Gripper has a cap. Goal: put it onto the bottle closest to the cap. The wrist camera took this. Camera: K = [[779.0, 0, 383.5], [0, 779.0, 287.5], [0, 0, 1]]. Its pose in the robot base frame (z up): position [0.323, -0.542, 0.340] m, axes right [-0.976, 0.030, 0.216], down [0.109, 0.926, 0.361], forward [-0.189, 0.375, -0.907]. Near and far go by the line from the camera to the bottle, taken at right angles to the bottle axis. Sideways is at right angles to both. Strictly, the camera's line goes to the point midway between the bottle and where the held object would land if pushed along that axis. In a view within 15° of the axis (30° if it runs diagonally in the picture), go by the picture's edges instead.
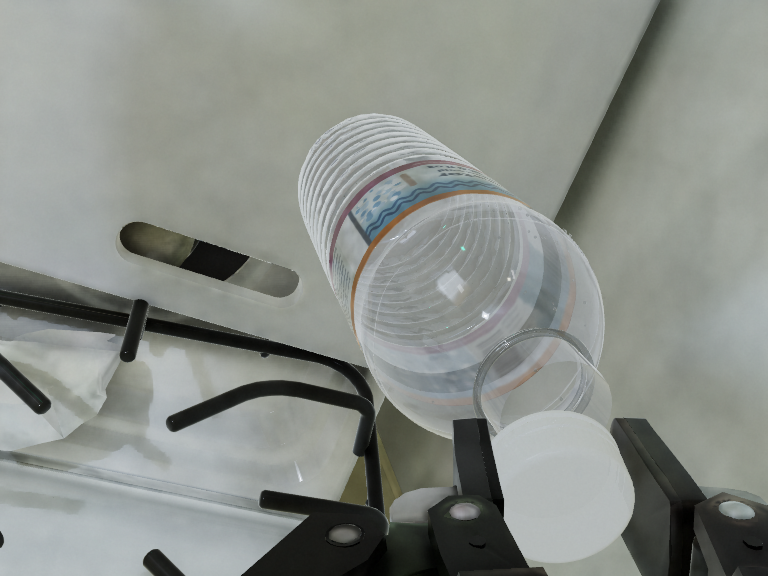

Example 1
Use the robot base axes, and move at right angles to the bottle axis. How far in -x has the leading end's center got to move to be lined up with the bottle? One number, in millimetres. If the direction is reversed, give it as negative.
3.3
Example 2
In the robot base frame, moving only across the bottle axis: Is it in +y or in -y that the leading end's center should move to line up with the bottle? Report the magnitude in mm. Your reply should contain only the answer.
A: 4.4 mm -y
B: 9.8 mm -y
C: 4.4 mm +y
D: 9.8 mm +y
B
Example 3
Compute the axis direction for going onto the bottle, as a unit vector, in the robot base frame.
[0.00, 0.00, -1.00]
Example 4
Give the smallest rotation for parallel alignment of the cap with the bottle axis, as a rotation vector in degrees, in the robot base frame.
[2, -11, 0]
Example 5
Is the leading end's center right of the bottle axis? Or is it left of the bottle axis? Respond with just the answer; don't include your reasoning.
left
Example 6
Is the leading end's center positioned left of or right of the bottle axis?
left
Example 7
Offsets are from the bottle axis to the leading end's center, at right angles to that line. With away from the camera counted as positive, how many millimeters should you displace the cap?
-6.3 mm
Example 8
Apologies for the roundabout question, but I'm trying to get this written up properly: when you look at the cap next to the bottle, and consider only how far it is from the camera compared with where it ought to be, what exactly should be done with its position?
Move it closer to the camera
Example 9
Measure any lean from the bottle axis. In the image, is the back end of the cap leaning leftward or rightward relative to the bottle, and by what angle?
Leftward, 11°
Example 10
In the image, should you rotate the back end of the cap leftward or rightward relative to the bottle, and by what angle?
Rightward, 11°
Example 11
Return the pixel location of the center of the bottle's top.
(536, 389)
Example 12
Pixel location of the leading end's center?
(549, 469)
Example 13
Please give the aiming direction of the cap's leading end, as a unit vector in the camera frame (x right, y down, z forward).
[-0.02, -0.41, 0.91]
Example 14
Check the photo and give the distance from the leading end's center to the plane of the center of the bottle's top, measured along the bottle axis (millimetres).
15.5
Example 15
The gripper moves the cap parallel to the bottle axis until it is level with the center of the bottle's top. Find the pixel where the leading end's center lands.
(521, 429)
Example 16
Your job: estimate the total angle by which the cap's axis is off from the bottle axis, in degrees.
12
